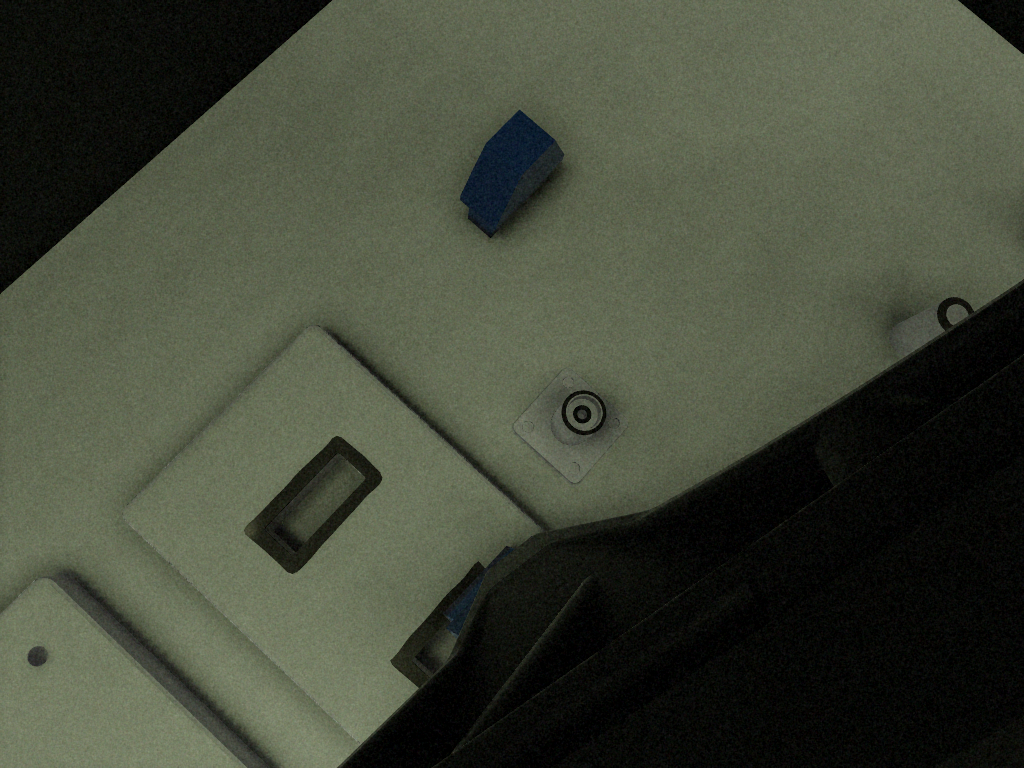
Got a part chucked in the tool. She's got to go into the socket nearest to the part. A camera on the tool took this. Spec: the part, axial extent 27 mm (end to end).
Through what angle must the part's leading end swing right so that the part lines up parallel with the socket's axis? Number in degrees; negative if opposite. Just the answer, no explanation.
18
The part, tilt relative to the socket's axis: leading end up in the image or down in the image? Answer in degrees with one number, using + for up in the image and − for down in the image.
8
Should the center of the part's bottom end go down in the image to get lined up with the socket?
Yes
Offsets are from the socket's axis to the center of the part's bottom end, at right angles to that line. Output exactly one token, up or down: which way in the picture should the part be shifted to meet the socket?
down
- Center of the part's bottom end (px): (489, 594)
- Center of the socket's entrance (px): (465, 640)
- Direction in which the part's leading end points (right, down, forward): [-0.39, 0.05, 0.92]
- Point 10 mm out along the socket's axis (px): (468, 645)
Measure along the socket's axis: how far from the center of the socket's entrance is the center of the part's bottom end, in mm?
Unclear when looking along the axis: roughly 0 to 13 mm. A look from the side would settle it.
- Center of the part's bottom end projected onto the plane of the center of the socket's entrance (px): (488, 593)
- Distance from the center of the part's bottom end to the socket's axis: 9.1 mm
